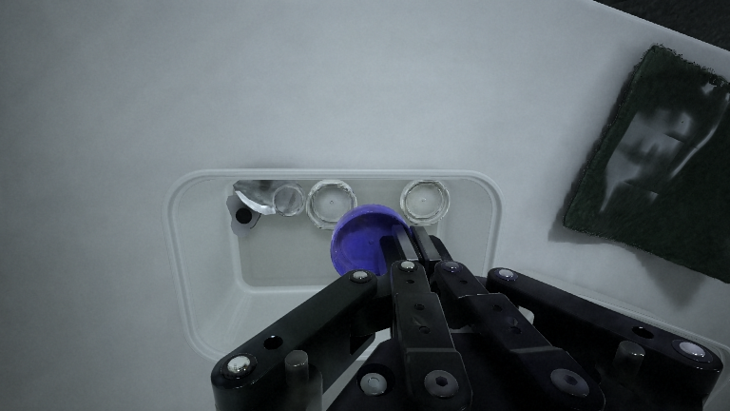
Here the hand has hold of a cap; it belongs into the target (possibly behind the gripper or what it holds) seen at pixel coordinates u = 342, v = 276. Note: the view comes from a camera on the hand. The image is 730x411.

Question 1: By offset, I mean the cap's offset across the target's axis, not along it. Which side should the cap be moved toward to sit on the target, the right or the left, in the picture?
left

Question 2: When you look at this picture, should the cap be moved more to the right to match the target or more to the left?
left

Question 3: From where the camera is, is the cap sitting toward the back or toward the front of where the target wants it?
front
